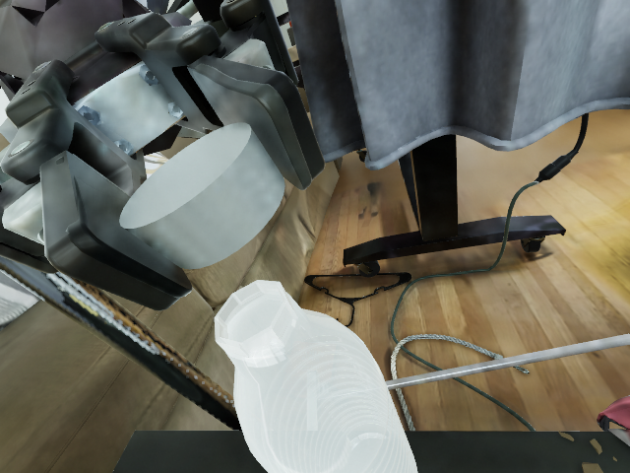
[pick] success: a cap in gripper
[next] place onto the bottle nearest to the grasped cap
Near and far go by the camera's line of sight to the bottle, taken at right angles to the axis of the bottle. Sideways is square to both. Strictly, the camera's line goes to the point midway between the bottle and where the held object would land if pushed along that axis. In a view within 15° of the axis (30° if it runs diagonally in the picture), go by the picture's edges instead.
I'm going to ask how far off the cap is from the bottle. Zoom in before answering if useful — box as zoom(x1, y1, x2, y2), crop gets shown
zoom(140, 130, 460, 450)
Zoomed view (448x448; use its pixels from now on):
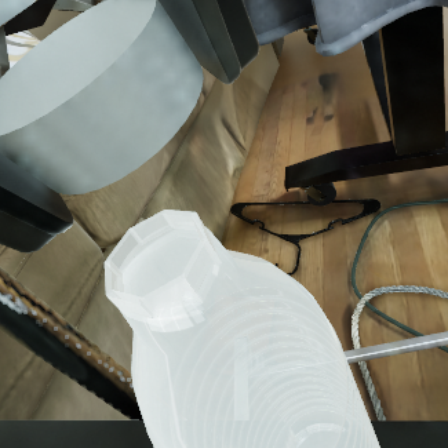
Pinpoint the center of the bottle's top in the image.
(154, 250)
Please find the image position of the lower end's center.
(121, 115)
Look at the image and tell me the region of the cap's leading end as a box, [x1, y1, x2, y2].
[44, 53, 203, 194]
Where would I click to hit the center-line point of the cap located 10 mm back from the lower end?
(74, 66)
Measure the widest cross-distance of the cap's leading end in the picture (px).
194
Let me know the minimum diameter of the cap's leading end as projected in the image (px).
87
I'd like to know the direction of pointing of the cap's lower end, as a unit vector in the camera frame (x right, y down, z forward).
[0.42, 0.62, 0.66]
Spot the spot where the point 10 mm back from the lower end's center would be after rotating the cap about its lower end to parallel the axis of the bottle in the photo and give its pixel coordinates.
(85, 57)
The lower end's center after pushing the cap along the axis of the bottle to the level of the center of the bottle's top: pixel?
(202, 243)
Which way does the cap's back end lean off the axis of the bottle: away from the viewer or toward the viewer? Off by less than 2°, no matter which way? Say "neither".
Toward
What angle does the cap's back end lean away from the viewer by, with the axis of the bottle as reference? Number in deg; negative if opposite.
-5
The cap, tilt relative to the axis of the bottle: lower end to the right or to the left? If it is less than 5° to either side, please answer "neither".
Right
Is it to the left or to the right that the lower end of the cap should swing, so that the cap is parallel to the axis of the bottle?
Left
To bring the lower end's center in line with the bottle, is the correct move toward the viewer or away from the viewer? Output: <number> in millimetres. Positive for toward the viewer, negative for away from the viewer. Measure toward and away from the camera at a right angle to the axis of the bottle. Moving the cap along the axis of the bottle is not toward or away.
-7.3
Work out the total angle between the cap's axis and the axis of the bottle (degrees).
12
